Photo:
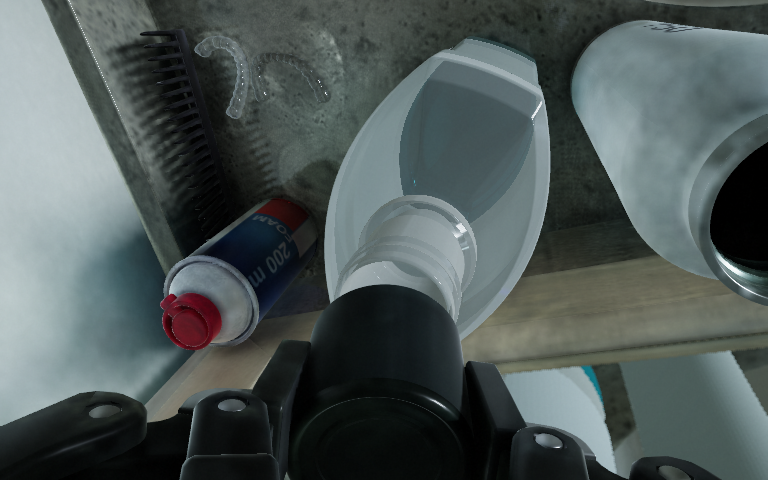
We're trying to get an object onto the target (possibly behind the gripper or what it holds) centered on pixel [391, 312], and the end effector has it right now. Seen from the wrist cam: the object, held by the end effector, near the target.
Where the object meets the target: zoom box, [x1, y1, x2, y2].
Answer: [230, 130, 580, 480]
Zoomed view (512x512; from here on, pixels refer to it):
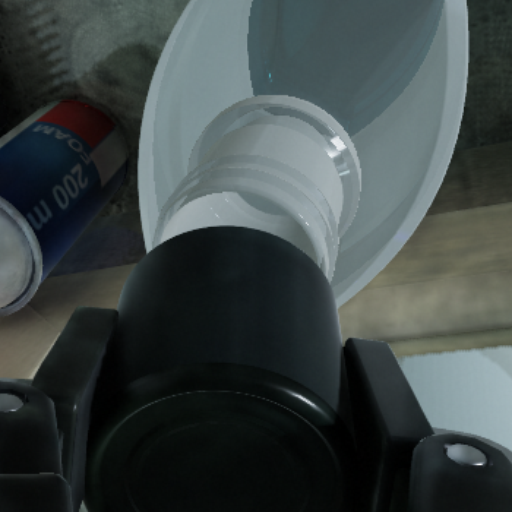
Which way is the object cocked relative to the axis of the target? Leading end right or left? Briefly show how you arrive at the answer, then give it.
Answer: Leading end at (227, 319)
30 mm back along its center line: (220, 433)
If it were straight, that would be at (185, 427)
The difference has a component of 34.8 px right
At about 6.46 px/mm, that's 34.8 / 6.46 = 5.4 mm
Its back end leans asin(5.4 / 30) = 10° that way, so its leading end points left
So: left
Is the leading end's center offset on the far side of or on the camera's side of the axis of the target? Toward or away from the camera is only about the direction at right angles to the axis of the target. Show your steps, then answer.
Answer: Leading end at (227, 319), target at (236, 267)
Gap along the axis ≈ 6.4 mm
Pushed straight on, it lands at (234, 301)
Its miss has a component of 32.2 px away from the camera
Scale that way ≈ 4.32 px/mm
Offset = 32.2 / 4.32 = 7.5 mm
So: far side
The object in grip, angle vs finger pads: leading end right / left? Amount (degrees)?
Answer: 0 degrees
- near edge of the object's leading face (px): (263, 228)
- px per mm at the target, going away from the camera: 4.4
